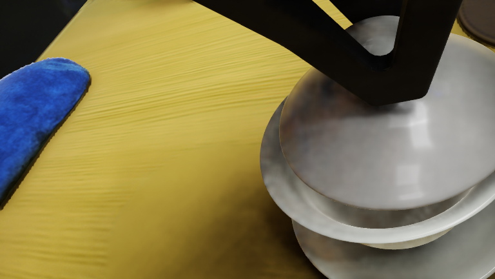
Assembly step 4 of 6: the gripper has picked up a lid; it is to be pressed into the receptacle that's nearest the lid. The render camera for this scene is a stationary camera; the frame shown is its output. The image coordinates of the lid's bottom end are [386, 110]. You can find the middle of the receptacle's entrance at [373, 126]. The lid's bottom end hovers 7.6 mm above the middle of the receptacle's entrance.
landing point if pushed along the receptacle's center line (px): [389, 124]
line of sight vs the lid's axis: 41 deg

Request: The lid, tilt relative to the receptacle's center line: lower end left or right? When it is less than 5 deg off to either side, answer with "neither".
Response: neither

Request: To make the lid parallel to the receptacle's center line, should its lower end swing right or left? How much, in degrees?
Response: right, 1 deg
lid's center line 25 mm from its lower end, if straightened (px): [371, 51]

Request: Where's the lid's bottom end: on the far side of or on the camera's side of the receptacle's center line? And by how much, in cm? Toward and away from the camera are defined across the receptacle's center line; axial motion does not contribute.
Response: camera's side, 0.11 cm

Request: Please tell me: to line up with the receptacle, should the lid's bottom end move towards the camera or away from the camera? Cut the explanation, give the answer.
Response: away

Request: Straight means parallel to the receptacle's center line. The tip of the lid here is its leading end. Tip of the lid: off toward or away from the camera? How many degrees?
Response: Away, 3°
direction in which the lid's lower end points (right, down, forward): [0.40, 0.58, 0.71]
